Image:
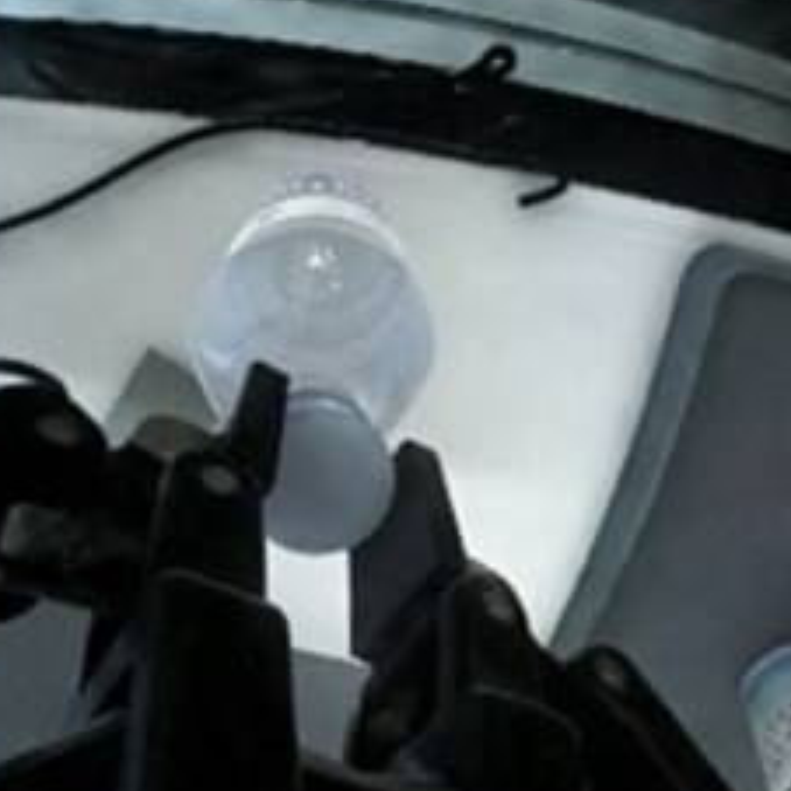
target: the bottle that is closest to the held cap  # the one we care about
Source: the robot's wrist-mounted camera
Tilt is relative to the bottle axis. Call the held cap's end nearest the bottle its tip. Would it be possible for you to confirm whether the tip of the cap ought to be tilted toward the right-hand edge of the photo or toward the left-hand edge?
It ought to be tilted toward the right-hand edge.

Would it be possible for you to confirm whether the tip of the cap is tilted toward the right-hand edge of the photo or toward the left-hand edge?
It is tilted toward the left-hand edge.

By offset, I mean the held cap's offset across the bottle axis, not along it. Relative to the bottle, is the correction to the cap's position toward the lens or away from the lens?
Away from the lens

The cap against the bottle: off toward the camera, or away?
toward the camera

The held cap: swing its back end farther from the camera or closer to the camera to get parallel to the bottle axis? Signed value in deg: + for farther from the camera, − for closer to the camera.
17

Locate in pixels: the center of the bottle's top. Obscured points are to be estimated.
(310, 398)

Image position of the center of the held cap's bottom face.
(307, 461)

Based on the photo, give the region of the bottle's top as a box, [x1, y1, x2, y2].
[258, 350, 362, 444]

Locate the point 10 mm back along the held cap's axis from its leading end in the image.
(315, 475)

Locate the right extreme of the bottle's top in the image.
(363, 401)

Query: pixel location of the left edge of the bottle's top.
(257, 395)

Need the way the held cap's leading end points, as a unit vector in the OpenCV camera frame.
[-0.10, 0.01, 0.99]

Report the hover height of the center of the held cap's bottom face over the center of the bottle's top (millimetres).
32

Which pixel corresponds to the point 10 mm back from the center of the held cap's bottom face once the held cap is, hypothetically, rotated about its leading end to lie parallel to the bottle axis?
(305, 490)

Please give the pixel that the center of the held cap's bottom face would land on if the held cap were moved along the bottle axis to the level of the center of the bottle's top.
(311, 392)

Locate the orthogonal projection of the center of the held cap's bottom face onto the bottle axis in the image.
(306, 469)
